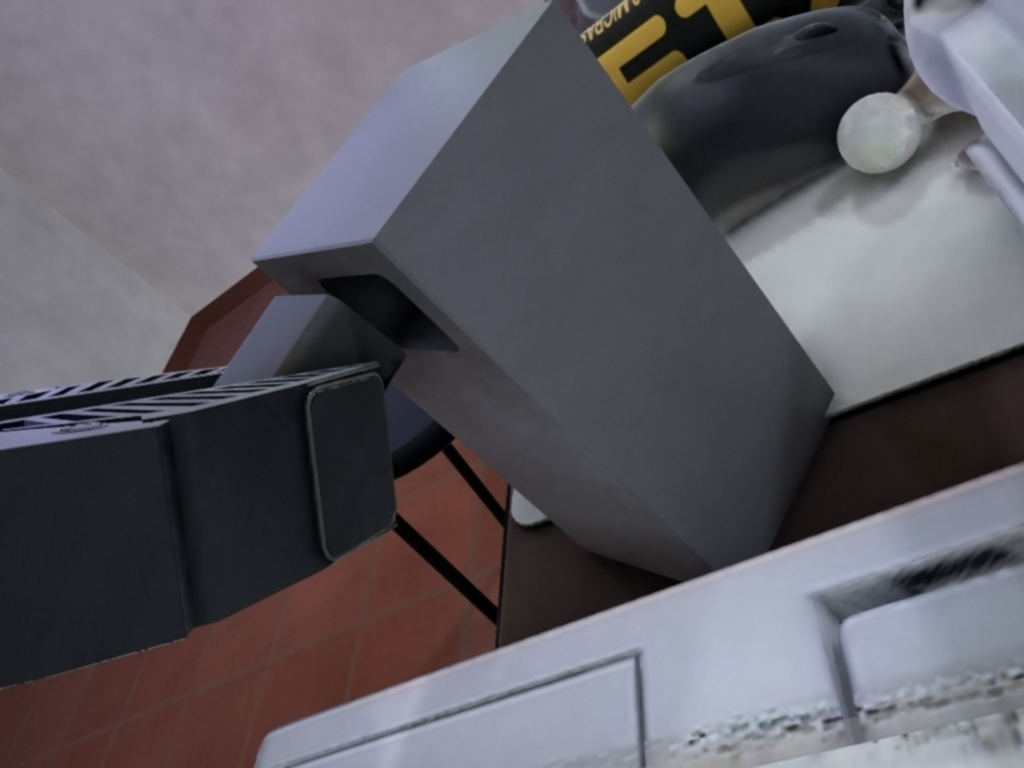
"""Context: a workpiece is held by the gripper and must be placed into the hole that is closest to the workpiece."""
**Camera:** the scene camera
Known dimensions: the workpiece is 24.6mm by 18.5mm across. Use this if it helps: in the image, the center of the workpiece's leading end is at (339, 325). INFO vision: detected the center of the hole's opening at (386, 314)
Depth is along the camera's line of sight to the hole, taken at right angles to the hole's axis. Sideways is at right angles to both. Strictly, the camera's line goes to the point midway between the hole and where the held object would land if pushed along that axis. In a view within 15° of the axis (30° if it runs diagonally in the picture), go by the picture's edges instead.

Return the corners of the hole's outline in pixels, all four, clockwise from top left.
(313, 279), (382, 272), (465, 352), (389, 348)

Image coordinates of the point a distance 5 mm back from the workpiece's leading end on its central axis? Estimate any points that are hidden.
(324, 349)

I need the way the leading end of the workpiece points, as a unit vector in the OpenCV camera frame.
[0.46, -0.84, 0.29]

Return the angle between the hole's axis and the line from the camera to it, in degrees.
72°

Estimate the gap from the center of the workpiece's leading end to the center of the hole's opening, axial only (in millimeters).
5.3 mm

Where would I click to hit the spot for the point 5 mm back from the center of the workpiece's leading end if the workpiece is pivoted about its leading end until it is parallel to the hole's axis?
(323, 348)

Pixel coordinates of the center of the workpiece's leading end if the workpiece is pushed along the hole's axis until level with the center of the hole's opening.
(356, 302)

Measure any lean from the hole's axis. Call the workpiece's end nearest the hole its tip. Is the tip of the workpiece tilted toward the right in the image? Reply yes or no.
no

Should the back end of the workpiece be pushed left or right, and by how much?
Left, 4°

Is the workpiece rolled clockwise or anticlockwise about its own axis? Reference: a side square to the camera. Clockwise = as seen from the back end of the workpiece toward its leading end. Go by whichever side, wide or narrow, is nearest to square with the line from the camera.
Clockwise

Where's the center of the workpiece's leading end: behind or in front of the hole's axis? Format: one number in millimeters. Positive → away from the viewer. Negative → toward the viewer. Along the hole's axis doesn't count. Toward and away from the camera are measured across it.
4.7

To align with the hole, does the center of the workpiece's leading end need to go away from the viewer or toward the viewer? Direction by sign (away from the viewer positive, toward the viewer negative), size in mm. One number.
-4.7

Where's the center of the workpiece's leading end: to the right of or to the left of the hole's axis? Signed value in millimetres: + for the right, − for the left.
-5.4

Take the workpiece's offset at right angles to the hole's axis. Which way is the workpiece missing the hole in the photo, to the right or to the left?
It's missing it to the left.

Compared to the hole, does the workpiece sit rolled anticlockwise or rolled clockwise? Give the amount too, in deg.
Clockwise, 2°

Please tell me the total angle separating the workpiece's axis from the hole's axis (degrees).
4°
